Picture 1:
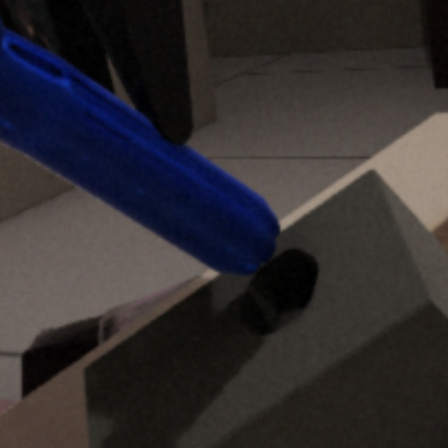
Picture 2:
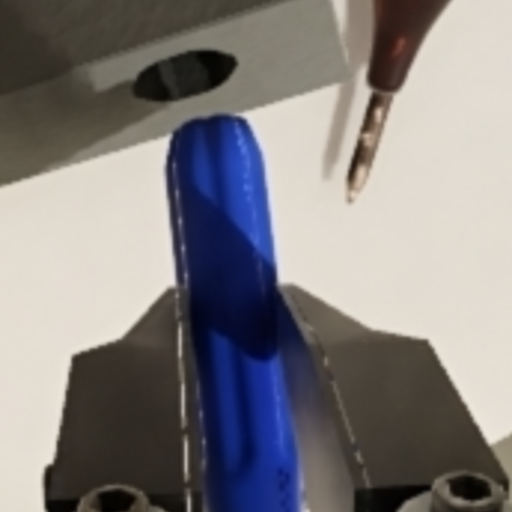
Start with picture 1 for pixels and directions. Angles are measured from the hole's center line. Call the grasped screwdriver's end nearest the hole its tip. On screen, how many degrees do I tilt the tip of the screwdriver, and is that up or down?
9°, down
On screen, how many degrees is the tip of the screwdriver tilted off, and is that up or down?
9°, up
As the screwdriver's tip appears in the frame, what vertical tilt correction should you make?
Tip tilted down
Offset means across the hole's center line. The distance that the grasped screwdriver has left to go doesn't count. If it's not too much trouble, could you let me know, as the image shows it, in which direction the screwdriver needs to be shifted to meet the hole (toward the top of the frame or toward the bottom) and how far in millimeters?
Toward the bottom of the frame, 3.0 mm
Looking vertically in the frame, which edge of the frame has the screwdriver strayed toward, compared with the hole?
The top edge
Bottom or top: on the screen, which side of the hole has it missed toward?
top
